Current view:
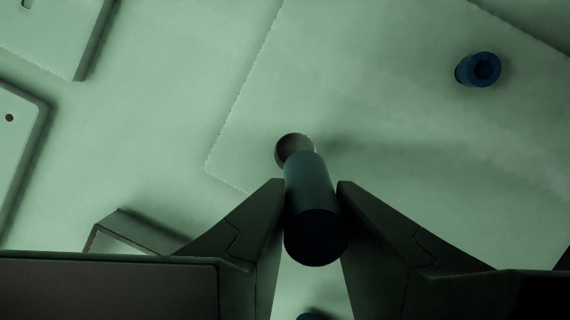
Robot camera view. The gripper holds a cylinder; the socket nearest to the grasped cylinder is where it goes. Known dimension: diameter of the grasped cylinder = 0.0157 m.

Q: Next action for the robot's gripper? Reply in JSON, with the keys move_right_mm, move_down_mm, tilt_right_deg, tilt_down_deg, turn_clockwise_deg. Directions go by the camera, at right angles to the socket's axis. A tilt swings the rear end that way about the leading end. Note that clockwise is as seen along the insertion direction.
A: {"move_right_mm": -3.6, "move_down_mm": -3.5, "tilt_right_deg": -2, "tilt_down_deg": -8, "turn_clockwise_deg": 0}

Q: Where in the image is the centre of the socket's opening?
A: [295, 153]

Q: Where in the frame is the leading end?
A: [304, 170]

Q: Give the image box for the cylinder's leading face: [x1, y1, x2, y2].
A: [283, 149, 326, 190]

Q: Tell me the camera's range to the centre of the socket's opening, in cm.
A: 15.3 cm

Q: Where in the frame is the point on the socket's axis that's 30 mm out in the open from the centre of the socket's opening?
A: [294, 168]

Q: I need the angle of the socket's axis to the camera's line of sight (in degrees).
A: 9.3

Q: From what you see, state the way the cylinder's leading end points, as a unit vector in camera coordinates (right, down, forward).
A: [-0.01, -0.31, 0.95]

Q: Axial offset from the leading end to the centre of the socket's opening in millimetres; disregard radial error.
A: Can't tell exactly from nearly end-on: probably 6 to 23 mm. A look from the side would settle it.

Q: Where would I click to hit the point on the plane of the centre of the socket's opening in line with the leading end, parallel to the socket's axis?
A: [303, 162]
